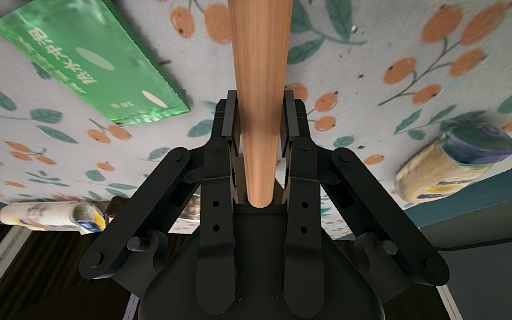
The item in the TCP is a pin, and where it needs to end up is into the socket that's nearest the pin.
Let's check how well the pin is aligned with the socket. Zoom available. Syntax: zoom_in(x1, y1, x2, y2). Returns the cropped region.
zoom_in(190, 130, 300, 240)
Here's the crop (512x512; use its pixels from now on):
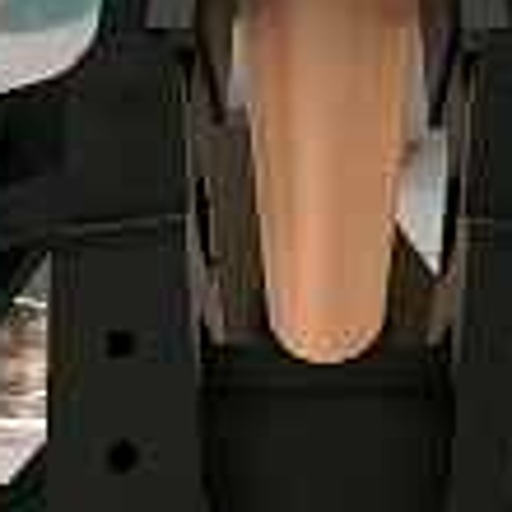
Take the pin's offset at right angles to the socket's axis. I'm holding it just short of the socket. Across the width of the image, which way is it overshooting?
To the right.
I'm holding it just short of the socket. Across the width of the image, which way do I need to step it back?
To the left.
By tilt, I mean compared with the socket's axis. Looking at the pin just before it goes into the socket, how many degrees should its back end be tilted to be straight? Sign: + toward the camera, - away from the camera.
+7.4°
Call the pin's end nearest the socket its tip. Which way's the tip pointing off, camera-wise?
Toward the camera.
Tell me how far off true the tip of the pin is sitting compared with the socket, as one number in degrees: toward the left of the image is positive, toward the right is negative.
2.9°
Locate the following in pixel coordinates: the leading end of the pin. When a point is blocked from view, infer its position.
[326, 311]
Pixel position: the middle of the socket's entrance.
[319, 318]
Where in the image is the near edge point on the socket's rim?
[325, 380]
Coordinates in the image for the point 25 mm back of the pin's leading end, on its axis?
[326, 248]
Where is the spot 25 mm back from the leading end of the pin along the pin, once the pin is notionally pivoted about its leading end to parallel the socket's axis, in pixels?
[321, 262]
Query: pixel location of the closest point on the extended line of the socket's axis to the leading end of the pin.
[318, 312]
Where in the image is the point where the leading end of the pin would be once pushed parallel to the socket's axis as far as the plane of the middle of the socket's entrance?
[326, 317]
